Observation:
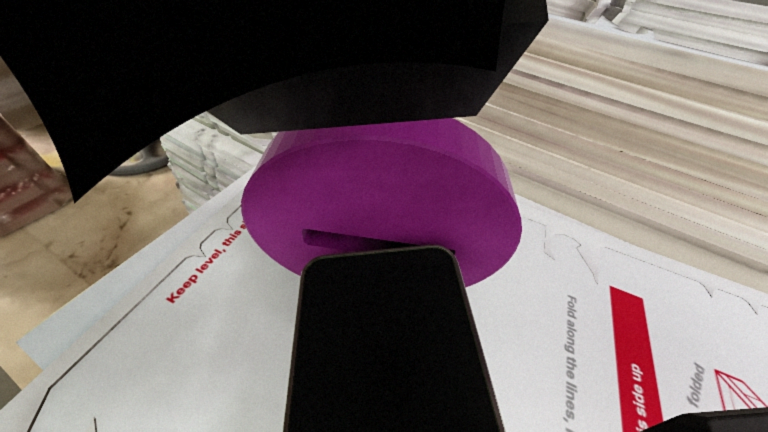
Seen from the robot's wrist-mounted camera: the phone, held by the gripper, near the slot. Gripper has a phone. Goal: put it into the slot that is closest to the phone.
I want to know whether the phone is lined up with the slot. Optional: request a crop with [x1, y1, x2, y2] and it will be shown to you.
[260, 82, 610, 432]
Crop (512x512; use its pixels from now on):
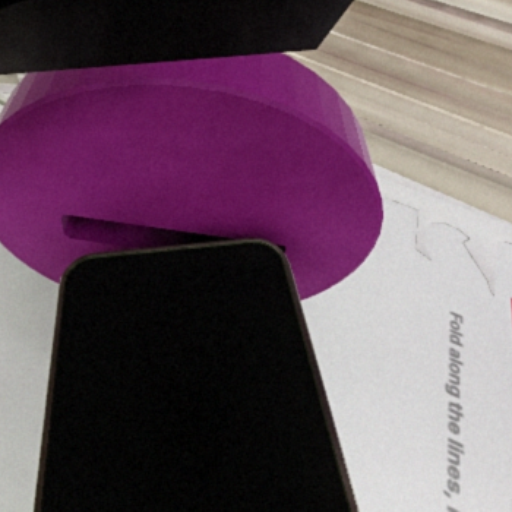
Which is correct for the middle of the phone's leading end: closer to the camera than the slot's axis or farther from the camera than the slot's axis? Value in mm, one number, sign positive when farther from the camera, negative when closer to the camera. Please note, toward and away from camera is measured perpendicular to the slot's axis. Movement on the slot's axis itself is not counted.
-4.8
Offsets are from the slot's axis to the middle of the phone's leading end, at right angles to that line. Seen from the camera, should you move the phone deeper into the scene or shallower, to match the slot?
Deeper
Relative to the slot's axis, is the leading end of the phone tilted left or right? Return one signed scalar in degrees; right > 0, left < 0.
-10
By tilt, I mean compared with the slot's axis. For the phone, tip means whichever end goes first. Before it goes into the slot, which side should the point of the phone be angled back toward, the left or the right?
It should be angled back toward the right.
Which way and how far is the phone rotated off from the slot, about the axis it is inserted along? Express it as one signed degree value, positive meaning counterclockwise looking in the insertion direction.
+10°
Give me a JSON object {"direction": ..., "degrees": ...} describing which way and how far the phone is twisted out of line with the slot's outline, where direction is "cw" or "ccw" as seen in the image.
{"direction": "ccw", "degrees": 10}
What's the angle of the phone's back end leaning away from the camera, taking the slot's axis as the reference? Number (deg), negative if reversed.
-1
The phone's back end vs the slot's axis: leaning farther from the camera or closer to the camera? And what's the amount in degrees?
1 degree closer
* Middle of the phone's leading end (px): [173, 250]
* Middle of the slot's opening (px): [173, 241]
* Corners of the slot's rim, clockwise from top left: [60, 213], [288, 246], [274, 267], [64, 237]
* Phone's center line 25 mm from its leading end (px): [178, 315]
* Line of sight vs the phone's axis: 59 degrees
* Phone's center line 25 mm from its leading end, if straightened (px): [165, 315]
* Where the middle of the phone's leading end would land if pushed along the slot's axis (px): [174, 235]
